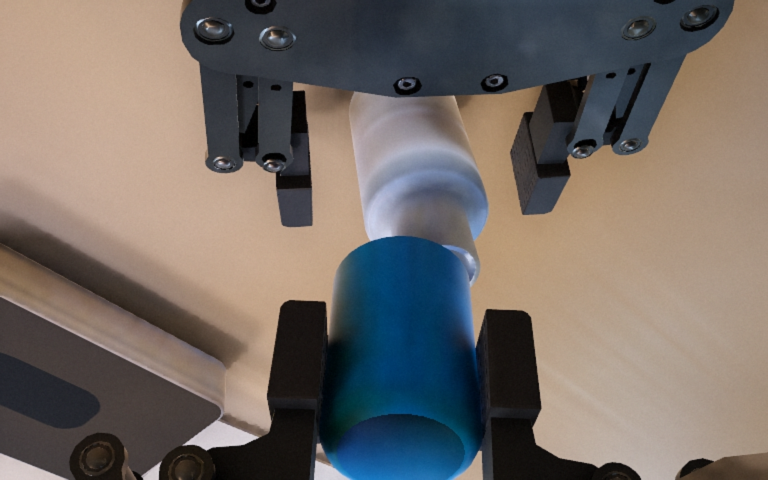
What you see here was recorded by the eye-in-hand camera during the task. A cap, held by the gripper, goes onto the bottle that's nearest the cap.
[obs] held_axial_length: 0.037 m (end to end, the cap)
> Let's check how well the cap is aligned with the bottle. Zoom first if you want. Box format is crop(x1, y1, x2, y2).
crop(170, 110, 540, 480)
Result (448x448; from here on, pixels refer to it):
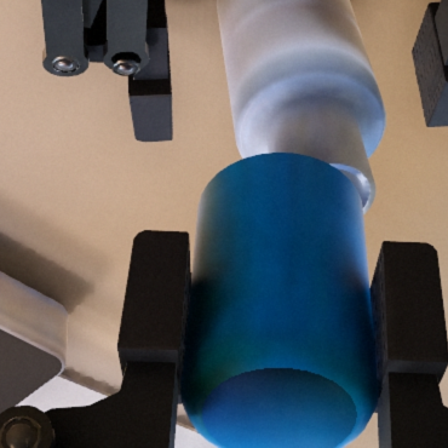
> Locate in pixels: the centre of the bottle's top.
(326, 196)
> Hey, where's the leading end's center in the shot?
(280, 215)
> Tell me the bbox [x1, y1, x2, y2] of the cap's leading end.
[198, 152, 363, 272]
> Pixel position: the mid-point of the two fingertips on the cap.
(282, 283)
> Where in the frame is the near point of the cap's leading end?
(266, 153)
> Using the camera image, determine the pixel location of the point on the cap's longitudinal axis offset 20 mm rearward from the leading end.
(279, 312)
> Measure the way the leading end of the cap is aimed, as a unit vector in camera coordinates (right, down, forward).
[0.02, -0.65, 0.76]
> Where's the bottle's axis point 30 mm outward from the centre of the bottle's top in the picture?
(361, 345)
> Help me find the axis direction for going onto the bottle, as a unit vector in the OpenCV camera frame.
[-0.11, -0.65, 0.75]
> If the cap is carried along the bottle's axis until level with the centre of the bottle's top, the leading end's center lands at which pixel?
(277, 200)
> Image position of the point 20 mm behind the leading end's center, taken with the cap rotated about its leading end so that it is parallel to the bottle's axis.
(298, 313)
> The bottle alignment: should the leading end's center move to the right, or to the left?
Right
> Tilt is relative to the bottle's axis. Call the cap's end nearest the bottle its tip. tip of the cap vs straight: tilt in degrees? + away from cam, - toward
+2°
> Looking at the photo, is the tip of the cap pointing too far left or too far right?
It's pointing too far right.
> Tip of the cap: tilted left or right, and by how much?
Right by 7°
